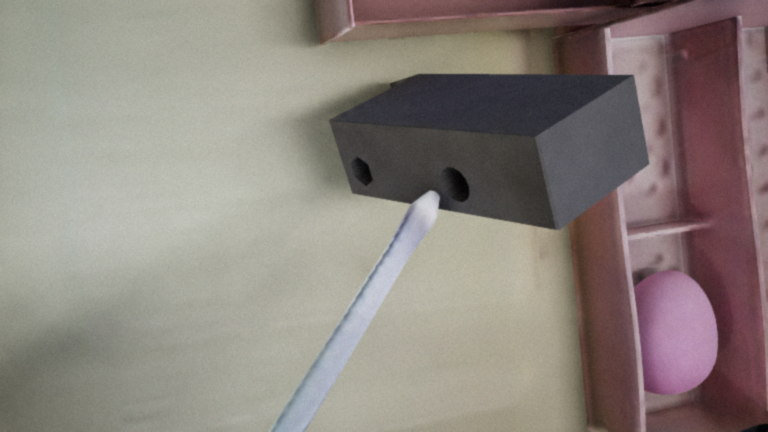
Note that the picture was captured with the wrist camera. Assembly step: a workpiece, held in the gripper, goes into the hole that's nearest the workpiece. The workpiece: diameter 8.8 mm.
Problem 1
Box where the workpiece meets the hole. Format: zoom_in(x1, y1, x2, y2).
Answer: zoom_in(330, 130, 500, 300)
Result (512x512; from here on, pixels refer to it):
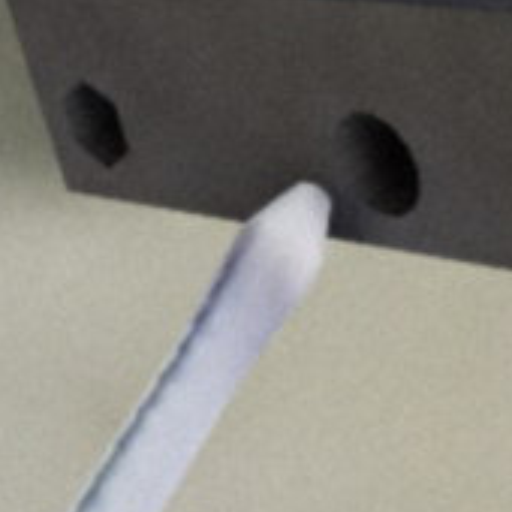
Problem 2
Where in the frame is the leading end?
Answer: (312, 197)
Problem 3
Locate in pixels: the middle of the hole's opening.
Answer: (377, 164)
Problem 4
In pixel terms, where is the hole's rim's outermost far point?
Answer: (347, 182)
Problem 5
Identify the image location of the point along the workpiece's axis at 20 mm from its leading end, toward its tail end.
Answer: (222, 340)
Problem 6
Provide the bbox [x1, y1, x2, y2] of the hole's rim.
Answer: [335, 112, 419, 216]
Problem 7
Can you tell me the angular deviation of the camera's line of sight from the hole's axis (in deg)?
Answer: 53.3
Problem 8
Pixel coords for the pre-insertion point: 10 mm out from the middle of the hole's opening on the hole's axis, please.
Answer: (302, 211)
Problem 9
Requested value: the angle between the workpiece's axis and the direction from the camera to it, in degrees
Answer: 51.1
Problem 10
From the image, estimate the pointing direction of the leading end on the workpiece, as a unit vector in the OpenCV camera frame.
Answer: [0.45, -0.67, 0.59]
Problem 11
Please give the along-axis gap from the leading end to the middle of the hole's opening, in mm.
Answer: 0.7
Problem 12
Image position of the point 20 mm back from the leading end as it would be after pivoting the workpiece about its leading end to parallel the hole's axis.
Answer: (162, 290)
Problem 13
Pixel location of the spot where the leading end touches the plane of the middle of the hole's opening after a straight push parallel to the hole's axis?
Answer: (317, 194)
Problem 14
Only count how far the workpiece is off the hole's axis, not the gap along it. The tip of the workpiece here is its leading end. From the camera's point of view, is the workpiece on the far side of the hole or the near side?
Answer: The far side
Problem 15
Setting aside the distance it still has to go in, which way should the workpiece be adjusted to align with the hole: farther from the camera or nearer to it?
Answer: Nearer
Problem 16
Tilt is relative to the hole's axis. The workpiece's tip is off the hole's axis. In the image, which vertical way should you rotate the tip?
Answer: Down
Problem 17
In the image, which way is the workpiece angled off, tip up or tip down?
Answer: Tip up
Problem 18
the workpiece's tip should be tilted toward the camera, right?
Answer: yes
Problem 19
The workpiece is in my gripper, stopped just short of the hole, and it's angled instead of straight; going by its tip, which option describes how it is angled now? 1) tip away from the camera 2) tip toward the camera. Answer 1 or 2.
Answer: 1
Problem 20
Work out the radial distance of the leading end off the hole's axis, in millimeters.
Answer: 10.7
